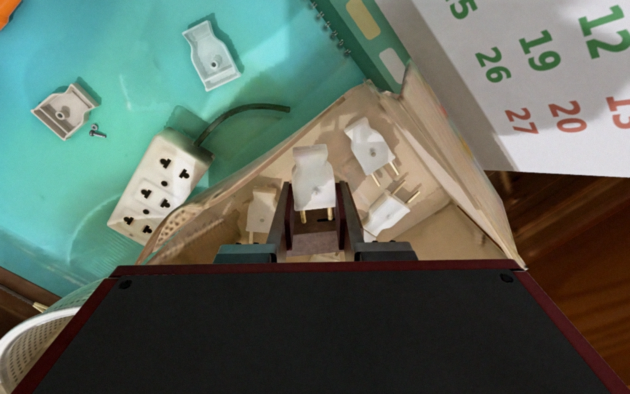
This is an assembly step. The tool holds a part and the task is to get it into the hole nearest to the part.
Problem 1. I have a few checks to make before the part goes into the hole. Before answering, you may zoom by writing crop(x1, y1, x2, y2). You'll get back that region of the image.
crop(230, 120, 390, 280)
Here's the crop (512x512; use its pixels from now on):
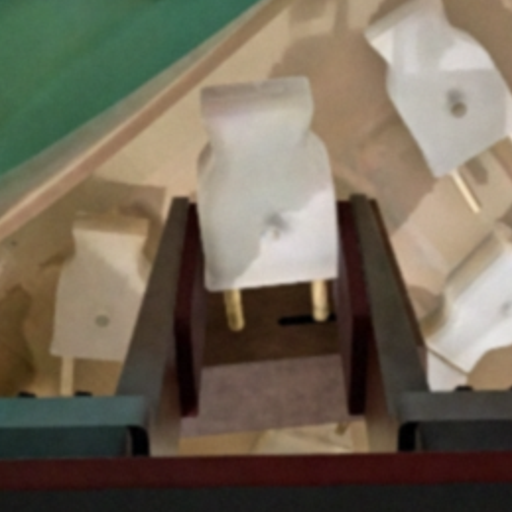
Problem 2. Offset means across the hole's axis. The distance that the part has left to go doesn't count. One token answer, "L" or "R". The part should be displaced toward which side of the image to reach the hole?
R
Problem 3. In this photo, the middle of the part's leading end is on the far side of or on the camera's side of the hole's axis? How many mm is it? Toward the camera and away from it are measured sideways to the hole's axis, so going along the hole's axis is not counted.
3 mm to the camera's side
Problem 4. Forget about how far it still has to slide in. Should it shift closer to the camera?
No
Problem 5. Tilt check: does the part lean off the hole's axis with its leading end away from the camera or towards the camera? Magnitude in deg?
14° away
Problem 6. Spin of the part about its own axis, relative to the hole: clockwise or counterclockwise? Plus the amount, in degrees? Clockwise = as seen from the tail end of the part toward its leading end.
0°
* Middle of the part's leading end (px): [278, 321]
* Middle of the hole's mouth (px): [327, 317]
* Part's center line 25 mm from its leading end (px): [269, 239]
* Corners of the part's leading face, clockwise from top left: [229, 322], [327, 311], [328, 321], [229, 331]
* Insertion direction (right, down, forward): [0.08, 0.88, 0.47]
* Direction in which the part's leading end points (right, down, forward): [0.08, 0.74, 0.66]
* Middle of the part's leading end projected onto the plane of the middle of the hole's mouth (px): [279, 327]
